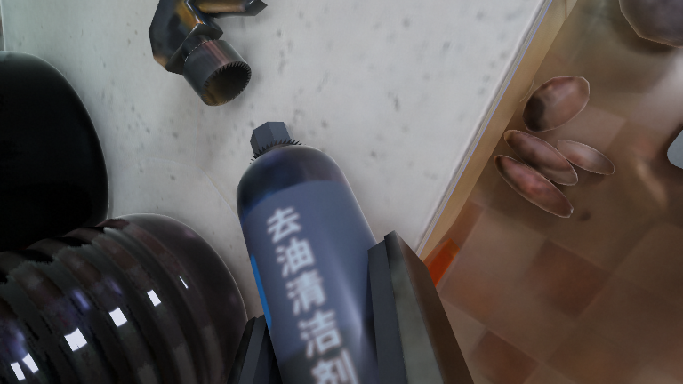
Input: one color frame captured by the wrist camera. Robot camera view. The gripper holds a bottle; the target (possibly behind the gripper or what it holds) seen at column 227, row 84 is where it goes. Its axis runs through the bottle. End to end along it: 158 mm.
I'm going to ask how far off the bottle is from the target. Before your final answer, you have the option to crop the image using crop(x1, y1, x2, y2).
crop(150, 0, 390, 240)
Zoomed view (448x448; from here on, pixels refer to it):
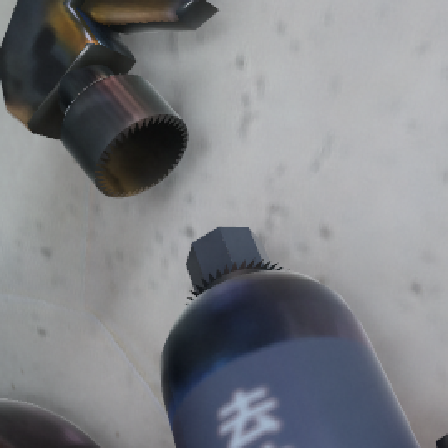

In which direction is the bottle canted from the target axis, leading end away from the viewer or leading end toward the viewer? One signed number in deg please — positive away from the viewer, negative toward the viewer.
21

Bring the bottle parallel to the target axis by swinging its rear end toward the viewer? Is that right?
no

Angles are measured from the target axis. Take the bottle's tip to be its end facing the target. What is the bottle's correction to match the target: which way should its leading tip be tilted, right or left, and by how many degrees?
Left, 15 degrees

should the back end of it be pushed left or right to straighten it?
right

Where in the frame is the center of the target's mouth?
x=143, y=158

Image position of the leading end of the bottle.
x=224, y=254

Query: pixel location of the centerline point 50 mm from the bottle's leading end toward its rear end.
x=282, y=410

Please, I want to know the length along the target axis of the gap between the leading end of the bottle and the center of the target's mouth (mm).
36.2 mm

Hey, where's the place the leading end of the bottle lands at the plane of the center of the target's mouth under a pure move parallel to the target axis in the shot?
x=144, y=157

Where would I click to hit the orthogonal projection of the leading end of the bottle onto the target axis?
x=224, y=254

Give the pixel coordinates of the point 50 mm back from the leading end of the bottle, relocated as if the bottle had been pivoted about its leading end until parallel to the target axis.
x=345, y=398
